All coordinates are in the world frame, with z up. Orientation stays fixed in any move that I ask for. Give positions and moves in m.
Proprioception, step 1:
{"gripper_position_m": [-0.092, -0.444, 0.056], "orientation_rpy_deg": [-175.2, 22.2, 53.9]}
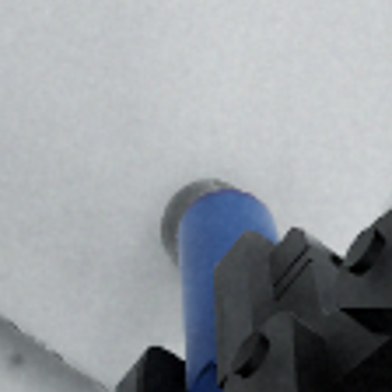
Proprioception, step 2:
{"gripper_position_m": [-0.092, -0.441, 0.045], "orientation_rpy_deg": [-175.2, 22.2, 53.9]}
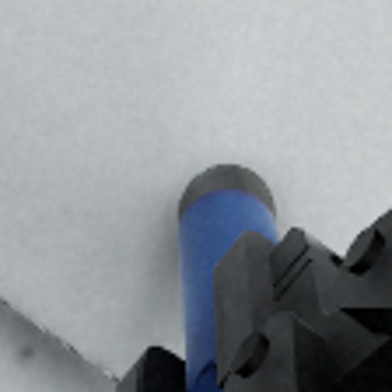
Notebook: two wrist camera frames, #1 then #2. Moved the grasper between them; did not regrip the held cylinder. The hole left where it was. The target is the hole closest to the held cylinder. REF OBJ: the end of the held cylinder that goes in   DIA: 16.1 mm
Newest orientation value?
[-175.2, 22.2, 53.9]

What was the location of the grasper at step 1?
[-0.092, -0.444, 0.056]
